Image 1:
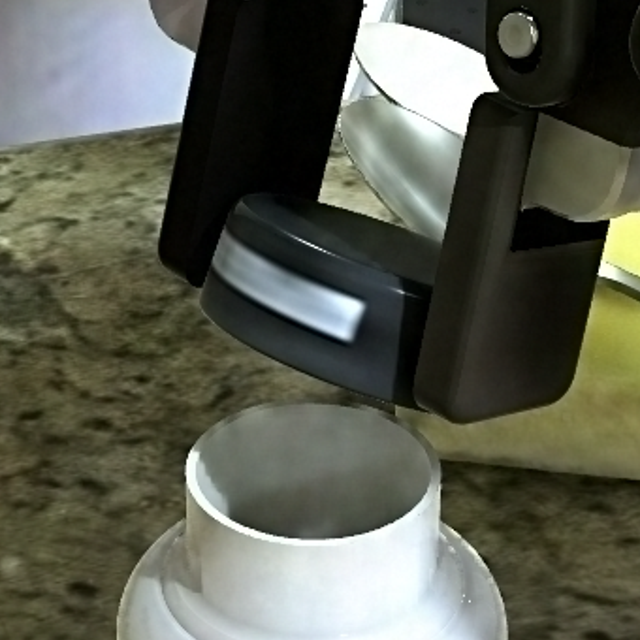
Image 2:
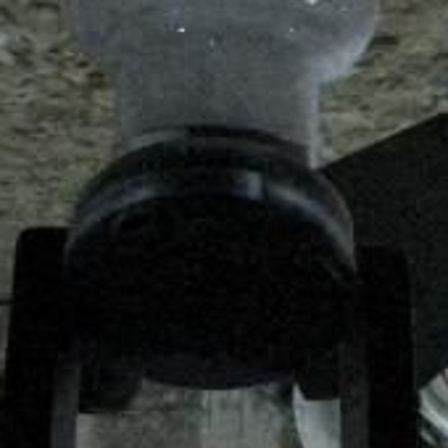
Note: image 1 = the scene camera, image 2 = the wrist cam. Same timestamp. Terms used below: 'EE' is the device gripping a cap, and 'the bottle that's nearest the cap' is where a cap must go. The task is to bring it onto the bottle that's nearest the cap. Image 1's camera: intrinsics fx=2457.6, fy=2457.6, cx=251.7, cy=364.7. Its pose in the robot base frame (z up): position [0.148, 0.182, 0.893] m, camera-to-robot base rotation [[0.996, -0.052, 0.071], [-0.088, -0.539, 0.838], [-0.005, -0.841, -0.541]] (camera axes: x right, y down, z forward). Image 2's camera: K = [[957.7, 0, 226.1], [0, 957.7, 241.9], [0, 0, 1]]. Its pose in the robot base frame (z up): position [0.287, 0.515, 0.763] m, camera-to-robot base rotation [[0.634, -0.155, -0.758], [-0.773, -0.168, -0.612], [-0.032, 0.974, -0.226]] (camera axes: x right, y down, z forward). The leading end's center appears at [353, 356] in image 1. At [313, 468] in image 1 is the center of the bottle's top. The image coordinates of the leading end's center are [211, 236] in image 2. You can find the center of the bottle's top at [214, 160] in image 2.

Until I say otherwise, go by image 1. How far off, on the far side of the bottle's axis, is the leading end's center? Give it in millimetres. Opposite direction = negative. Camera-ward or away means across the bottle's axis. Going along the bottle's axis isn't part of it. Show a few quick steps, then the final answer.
Image 1: leading end at [353, 356], bottle at [313, 468]
Image 2: leading end at [211, 236], bottle at [214, 160]
Let g be the gap along the axis, d the offset away from image 1's camera, and s the offset to the right in image 1
s ≈ 4.7 mm
In image 1 it looks 13.8 mm out along the axis: 0.82 g + 0.58 d - 0.01 s = 13.8
In image 2 it looks 11.0 mm out along the axis: 0.95 g - 0.22 d - 0.22 s = 11.0
Solving: g = 13.7 mm, d = 4.5 mm
Answer: 4.5
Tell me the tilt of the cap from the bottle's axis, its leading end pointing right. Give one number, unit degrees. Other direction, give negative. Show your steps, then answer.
Leading end at [353, 356]
10 mm back along its center line: [380, 280]
If it were straight, that would be at [354, 285]
The difference has a component of 26.2 px right
At about 8.3 px/mm, that's 26.2 / 8.3 = 3.2 mm
Its back end leans asin(3.2 / 10) = 19° that way, so its leading end points left
Answer: -19
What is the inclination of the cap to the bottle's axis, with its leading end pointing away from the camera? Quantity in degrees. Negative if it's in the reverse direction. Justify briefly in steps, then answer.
If it were straight, the cap would be seen about 57° from end-on
It's seen about 78° from end-on
Its back end leans 78 - 57 = 21° away from the camera, so its leading end points towards the camera
Answer: -21
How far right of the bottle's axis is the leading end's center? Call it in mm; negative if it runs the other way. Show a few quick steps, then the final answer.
Leading end at [353, 356], bottle at [313, 468]
Gap along the axis ≈ 13.7 mm
Pushed straight on, it lands at [351, 448]
Its miss has a component of 37.6 px right
Scale that way ≈ 8.04 px/mm
Offset = 37.6 / 8.04 = 4.7 mm
Answer: 4.7
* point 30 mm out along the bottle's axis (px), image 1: [315, 259]
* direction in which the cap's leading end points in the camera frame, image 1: [-0.32, 0.92, 0.22]
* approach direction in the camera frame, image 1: [0.00, 0.84, 0.54]
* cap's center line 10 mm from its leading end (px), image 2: [208, 292]
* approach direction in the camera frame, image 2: [0.03, -0.97, 0.23]
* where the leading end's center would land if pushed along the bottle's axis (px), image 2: [214, 146]
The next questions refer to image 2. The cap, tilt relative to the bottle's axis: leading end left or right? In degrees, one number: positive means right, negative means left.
0
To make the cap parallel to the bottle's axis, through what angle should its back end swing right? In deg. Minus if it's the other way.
0
